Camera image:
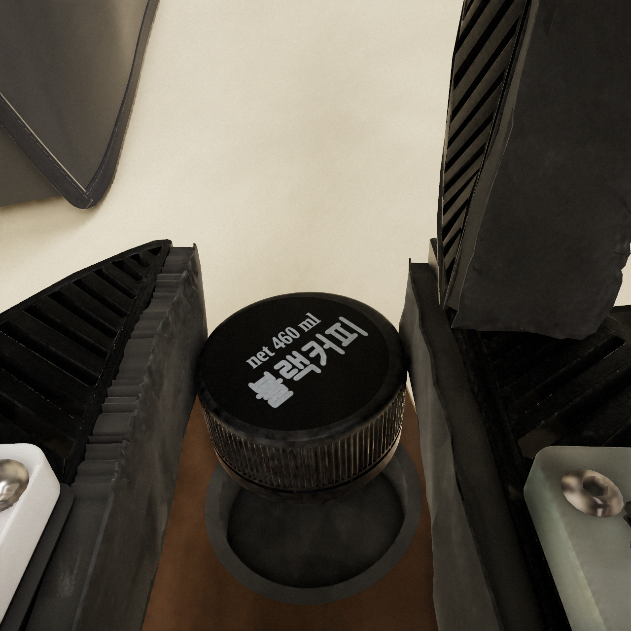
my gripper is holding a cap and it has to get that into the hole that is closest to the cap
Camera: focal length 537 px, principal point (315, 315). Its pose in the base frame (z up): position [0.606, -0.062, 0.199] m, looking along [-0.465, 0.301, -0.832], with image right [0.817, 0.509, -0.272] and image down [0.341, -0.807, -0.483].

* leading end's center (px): (307, 419)
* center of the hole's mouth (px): (313, 491)
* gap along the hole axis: 15.3 mm
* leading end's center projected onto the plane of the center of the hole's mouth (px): (310, 462)
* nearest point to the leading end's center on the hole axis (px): (309, 449)

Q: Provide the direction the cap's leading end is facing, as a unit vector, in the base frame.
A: [-0.01, -0.40, -0.92]

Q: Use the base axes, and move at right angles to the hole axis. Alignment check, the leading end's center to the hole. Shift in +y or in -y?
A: -y

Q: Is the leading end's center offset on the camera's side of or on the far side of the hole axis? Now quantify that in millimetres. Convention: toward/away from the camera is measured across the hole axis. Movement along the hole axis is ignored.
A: far side, 7.7 mm

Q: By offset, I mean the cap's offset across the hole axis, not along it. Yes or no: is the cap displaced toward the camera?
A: No

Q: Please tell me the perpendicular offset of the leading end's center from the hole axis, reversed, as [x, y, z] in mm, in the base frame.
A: [4.9, -5.4, 2.4]

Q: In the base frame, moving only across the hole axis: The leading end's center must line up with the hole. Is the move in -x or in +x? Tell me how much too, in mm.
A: +x, 4.9 mm

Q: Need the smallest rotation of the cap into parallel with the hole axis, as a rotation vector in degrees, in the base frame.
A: [0, -1, 0]
